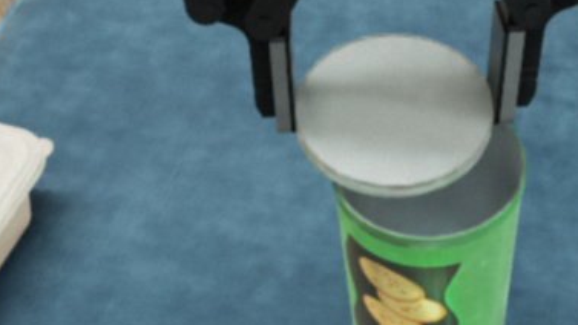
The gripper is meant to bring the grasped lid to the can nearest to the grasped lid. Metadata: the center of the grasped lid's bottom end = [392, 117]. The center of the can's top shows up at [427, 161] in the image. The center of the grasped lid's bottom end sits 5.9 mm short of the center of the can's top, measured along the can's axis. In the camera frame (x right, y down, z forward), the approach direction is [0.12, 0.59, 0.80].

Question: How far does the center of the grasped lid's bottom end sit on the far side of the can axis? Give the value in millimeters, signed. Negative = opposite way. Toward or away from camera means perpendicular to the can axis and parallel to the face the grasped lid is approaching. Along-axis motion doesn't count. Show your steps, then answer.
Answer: Leading end at [392, 117], can at [427, 161]
Gap along the axis ≈ 5.9 mm
Pushed straight on, it lands at [393, 129]
Its miss has a component of 34.0 px away from the camera
Scale that way ≈ 2.08 px/mm
Offset = 34.0 / 2.08 = 16.3 mm
Final answer: 16.3

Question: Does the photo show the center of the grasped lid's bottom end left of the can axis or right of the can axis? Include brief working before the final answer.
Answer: Leading end at [392, 117], can at [427, 161]
Gap along the axis ≈ 5.9 mm
Pushed straight on, it lands at [393, 129]
Its miss has a component of 32.9 px left
Scale that way ≈ 2.83 px/mm
Offset = 32.9 / 2.83 = 11.6 mm
Final answer: Left

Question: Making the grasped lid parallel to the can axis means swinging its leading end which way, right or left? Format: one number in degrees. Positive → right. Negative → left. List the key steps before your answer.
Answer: Leading end at [392, 117]
10 mm back along its center line: [393, 98]
If it were straight, that would be at [391, 97]
The difference has a component of 1.8 px right
At about 2.9 px/mm, that's 1.8 / 2.9 = 0.6 mm
Its back end leans asin(0.6 / 10) = 3° that way, so its leading end points left
Final answer: 3

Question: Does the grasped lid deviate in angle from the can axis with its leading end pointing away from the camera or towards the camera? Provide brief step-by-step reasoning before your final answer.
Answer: Leading end at [392, 117]
10 mm back along its center line: [393, 98]
If it were straight, that would be at [391, 97]
The difference has a component of 1.6 px towards the camera
At about 2.04 px/mm, that's 1.6 / 2.04 = 0.8 mm
Its back end leans asin(0.8 / 10) = 5° that way, so its leading end points away from the camera
Final answer: Away

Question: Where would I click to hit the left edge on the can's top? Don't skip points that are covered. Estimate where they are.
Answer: [330, 165]

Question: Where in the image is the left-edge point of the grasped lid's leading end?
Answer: [295, 118]

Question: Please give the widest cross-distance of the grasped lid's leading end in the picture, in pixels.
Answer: 196 px

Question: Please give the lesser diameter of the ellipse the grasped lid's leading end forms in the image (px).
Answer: 151 px

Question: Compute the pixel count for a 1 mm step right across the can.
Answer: 2.9

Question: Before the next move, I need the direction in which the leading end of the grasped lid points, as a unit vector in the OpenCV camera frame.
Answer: [0.06, 0.52, 0.85]

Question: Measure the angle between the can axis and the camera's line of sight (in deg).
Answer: 42°

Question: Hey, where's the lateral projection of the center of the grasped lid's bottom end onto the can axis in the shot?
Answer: [427, 150]
